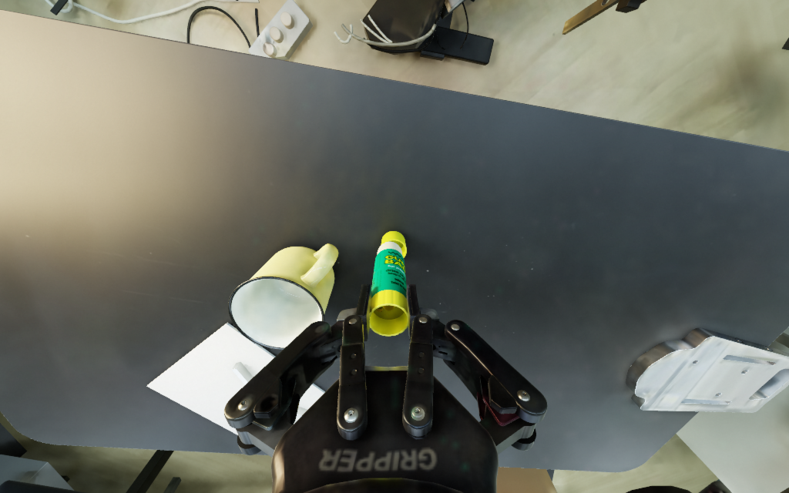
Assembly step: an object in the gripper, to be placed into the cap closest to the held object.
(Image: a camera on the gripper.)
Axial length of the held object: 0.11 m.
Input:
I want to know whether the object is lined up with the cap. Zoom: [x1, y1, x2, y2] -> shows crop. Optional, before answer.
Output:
[340, 210, 440, 310]
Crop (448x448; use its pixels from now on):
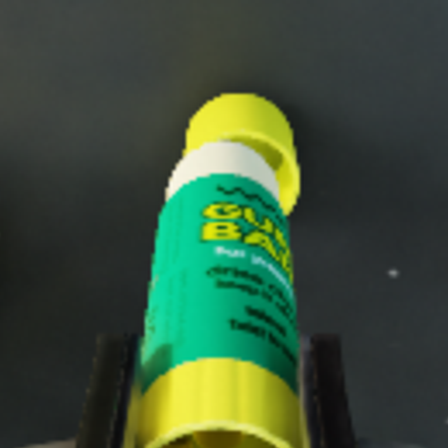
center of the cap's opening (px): (241, 184)
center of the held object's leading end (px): (223, 186)
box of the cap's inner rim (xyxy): [188, 136, 293, 231]
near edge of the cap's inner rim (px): (239, 136)
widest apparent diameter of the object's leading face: 100 px
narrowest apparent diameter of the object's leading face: 90 px
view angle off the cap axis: 26°
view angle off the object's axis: 26°
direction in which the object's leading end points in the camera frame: [-0.01, -0.42, 0.91]
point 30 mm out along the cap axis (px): (243, 240)
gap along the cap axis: 15.3 mm
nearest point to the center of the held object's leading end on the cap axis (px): (242, 211)
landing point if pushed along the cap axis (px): (223, 160)

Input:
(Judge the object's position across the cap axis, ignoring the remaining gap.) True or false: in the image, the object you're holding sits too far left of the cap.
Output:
True

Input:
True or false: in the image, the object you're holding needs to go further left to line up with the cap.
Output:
False

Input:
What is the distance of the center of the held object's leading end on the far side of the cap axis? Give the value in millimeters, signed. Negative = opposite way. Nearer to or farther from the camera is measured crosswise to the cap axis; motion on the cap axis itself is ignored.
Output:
-7.3

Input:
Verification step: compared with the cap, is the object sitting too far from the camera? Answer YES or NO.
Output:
NO

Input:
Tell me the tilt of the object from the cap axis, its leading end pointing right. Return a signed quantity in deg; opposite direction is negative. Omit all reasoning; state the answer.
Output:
1
